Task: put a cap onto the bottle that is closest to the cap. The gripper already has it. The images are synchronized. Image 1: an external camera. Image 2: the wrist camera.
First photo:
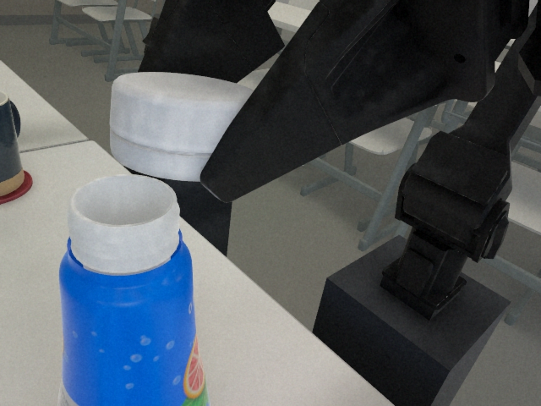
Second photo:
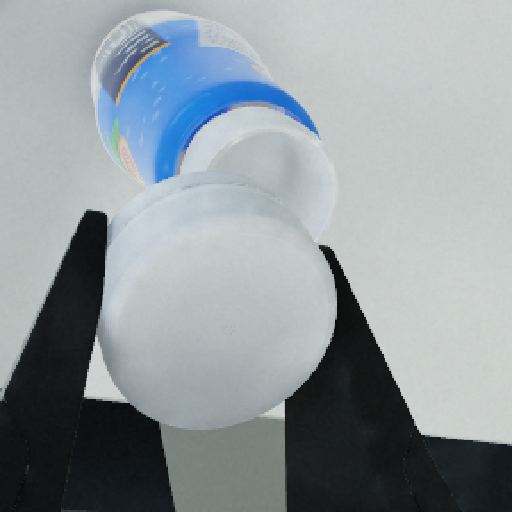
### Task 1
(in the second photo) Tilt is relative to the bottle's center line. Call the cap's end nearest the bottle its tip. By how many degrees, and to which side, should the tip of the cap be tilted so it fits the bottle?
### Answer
3° to the right

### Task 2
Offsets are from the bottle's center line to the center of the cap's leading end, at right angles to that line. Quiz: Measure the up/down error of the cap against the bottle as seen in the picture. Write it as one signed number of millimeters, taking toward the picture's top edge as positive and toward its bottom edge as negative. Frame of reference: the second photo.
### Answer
-7 mm

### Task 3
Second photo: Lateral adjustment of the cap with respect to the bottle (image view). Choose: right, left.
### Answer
Right

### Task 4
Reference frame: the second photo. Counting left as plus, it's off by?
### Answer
19 mm

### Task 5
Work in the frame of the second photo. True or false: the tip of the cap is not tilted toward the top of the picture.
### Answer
False
